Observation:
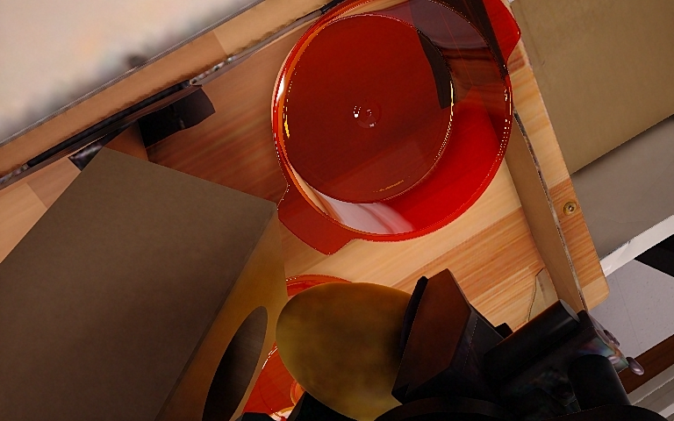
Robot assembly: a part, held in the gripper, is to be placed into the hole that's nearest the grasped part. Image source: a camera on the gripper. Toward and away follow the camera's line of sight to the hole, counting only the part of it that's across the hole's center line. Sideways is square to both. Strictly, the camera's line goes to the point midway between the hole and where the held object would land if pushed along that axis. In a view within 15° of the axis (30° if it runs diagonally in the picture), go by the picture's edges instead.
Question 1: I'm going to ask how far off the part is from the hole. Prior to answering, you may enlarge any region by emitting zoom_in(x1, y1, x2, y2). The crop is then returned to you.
zoom_in(190, 101, 510, 421)
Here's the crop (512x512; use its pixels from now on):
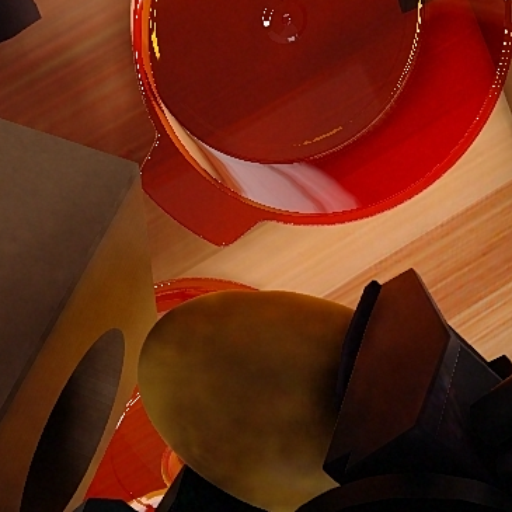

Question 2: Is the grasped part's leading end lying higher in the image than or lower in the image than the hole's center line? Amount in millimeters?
higher, 16 mm

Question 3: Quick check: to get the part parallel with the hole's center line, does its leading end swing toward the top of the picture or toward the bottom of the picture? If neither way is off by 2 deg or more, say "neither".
neither

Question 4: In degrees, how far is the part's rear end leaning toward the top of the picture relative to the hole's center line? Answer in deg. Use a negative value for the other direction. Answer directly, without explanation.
1

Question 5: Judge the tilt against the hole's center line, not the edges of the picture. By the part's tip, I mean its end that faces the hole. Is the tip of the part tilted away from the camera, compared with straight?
Yes

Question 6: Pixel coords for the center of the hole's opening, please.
[76, 432]

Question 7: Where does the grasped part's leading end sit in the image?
[144, 347]

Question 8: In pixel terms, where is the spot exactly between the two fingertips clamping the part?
[337, 409]

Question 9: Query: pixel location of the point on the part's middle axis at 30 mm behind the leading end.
[320, 409]

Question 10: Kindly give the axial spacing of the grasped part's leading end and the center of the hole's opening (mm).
5 mm

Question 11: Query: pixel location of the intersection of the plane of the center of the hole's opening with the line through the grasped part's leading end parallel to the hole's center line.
[114, 336]

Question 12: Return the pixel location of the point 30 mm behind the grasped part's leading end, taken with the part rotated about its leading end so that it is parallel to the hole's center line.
[319, 413]
